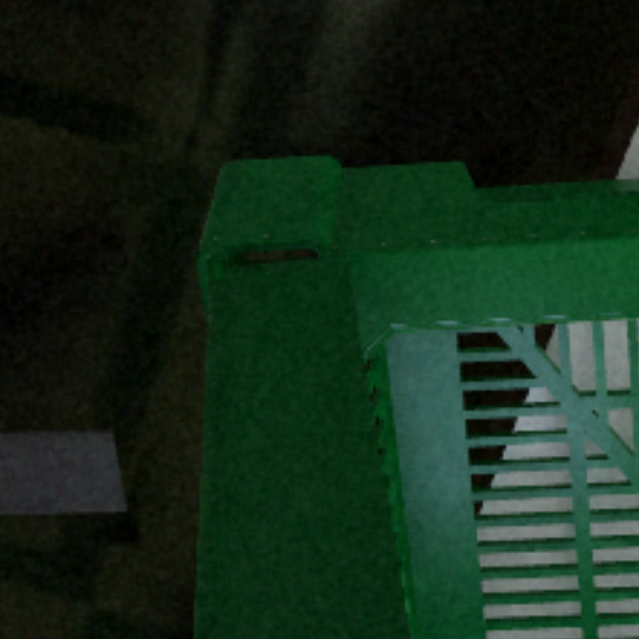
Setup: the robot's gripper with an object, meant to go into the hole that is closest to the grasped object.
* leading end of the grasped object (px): [282, 314]
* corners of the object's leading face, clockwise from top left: [222, 266], [333, 257], [341, 363], [231, 372]
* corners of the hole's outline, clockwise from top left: [204, 254], [318, 248], [331, 345], [220, 351]
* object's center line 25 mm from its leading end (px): [285, 371]
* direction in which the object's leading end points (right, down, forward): [-0.06, -0.25, 0.97]
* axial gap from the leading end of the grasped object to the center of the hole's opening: 5 mm
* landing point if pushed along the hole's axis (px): [285, 296]
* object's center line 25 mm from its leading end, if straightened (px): [263, 415]
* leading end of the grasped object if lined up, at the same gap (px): [265, 318]
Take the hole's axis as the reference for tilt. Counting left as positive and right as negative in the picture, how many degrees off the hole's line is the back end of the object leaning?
-4°
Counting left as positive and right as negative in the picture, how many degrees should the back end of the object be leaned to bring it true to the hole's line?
4°
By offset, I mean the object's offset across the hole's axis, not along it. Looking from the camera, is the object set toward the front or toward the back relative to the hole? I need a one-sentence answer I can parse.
It is set toward the front.
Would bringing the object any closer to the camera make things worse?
Yes
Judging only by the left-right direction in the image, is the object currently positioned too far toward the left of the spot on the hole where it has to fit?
No
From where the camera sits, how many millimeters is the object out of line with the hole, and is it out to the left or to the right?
2 mm, to the right
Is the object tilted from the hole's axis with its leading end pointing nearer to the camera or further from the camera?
further
